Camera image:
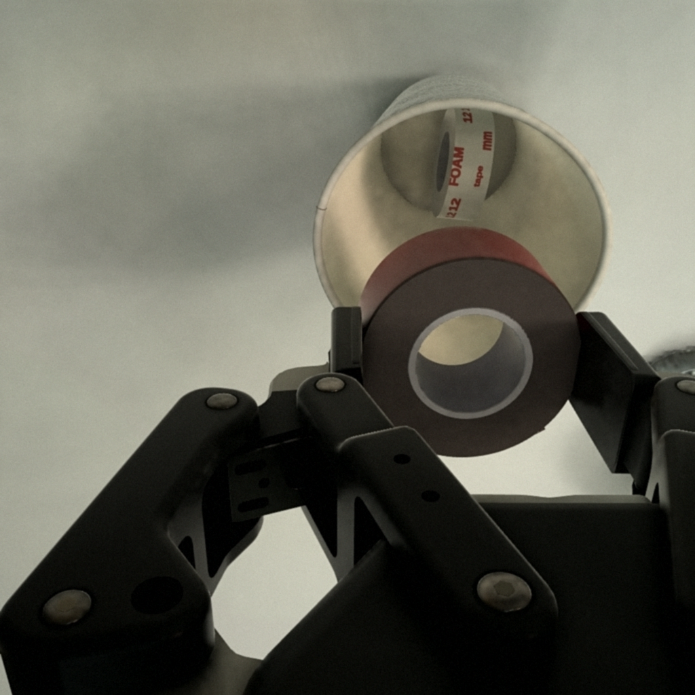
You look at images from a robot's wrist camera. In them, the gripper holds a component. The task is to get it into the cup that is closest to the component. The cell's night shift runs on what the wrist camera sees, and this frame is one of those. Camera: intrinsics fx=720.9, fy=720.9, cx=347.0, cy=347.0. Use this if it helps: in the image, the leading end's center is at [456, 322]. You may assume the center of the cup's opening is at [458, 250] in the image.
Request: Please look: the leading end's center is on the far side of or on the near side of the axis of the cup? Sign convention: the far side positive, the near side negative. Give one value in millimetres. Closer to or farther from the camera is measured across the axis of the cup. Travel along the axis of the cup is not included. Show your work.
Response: Leading end at [456, 322], cup at [458, 250]
Gap along the axis ≈ 31.9 mm
Pushed straight in, it lands at [452, 275]
Its miss has a component of 25.0 px to the far side
Scale that way ≈ 3.07 px/mm
Offset = 25.0 / 3.07 = 8.1 mm
Answer: 8.1
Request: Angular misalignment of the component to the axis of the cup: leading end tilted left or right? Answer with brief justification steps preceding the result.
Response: Leading end at [456, 322]
20 mm back along its center line: [467, 355]
If it were straight, that would be at [458, 360]
The difference has a component of 9.1 px right
At about 4.18 px/mm, that's 9.1 / 4.18 = 2.2 mm
Its rear end leans asin(2.2 / 20) = 6° that way, so its leading end points left
Answer: Left
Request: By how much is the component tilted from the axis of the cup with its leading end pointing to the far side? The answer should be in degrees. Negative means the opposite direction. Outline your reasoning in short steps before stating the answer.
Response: Leading end at [456, 322]
20 mm back along its center line: [467, 355]
If it were straight, that would be at [458, 360]
The difference has a component of 3.3 px to the near side
At about 3.58 px/mm, that's 3.3 / 3.58 = 0.9 mm
Its rear end leans asin(0.9 / 20) = 3° that way, so its leading end points to the far side
Answer: 3
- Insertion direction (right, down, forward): [0.10, -0.48, 0.87]
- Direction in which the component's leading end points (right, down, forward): [0.00, -0.43, 0.90]
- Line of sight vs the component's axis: 25 deg
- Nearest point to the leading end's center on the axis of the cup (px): [463, 294]
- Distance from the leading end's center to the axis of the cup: 8.5 mm
